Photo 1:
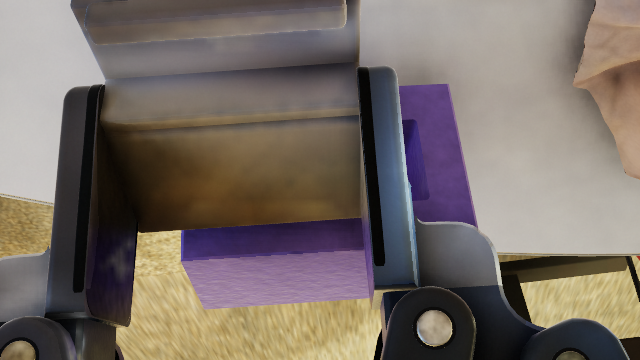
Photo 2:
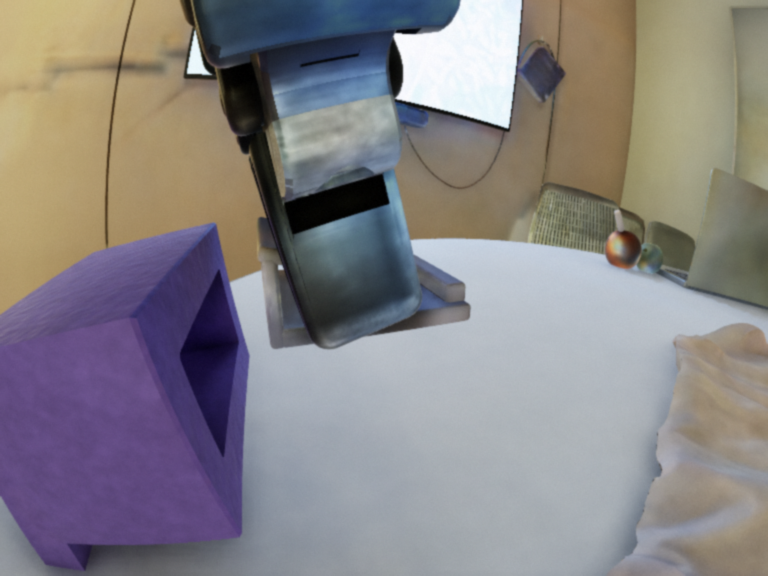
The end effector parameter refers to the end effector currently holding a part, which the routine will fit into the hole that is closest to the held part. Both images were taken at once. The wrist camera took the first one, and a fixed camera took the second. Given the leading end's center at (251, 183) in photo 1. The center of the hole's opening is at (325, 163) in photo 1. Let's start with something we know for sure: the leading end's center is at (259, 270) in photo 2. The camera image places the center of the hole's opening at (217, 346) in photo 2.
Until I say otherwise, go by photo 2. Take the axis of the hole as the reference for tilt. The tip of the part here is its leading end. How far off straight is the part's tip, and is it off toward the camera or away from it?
6°, toward the camera
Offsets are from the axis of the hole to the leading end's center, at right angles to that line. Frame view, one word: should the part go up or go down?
down
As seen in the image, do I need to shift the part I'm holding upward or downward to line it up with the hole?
downward
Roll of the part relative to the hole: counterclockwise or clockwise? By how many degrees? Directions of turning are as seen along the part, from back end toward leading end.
clockwise, 1°
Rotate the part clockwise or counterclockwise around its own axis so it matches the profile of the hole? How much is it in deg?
counterclockwise, 1°
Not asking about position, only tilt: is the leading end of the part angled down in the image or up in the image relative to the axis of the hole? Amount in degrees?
up, 5°
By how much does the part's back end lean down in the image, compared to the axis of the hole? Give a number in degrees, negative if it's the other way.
5
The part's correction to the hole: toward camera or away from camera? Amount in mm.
Toward camera, 12 mm.
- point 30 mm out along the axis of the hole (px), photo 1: (331, 84)
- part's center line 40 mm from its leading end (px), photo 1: (216, 36)
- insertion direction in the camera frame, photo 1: [-0.03, 0.45, 0.89]
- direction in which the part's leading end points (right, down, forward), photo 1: [0.04, 0.54, 0.84]
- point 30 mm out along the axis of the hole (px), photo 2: (361, 317)
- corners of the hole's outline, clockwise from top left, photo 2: (219, 268), (239, 341), (223, 459), (178, 355)
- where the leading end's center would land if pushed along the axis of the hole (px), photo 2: (216, 279)
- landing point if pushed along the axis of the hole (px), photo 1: (254, 205)
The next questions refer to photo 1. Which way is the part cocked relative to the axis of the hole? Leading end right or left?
right
